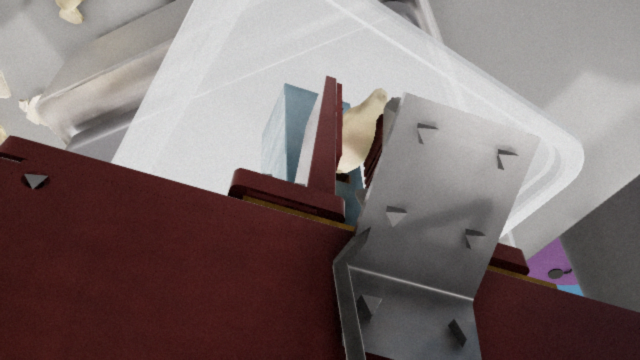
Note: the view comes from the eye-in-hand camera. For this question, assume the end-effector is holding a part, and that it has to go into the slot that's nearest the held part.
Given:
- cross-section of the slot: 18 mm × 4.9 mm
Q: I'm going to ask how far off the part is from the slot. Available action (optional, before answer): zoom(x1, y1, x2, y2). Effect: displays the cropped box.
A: zoom(220, 100, 390, 270)
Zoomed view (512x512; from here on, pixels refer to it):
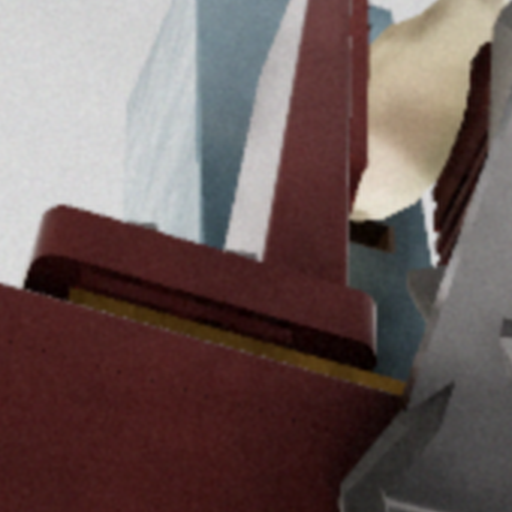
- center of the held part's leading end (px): (344, 211)
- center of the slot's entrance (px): (322, 220)
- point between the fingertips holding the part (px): (401, 44)
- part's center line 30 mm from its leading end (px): (468, 8)
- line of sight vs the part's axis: 62°
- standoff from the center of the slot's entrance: 1.6 mm
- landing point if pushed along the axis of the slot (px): (338, 220)
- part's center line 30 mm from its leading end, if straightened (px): (454, 19)
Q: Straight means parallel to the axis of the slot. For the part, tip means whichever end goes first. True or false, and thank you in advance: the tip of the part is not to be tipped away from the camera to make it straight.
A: False
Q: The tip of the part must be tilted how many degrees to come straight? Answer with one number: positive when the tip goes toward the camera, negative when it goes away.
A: -8°
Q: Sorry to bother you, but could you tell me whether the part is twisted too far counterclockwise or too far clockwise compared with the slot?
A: Clockwise
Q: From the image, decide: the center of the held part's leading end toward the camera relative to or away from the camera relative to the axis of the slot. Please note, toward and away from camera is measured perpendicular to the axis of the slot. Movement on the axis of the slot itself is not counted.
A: away
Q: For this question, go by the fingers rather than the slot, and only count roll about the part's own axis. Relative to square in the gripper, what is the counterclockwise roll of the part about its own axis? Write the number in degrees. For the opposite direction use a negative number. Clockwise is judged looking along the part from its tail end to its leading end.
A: 2
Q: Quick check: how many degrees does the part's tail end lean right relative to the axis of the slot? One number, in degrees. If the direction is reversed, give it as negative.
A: 1
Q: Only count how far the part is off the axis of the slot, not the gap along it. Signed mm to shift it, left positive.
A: 1.8 mm
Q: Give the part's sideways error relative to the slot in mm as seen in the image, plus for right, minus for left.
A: +1.8 mm
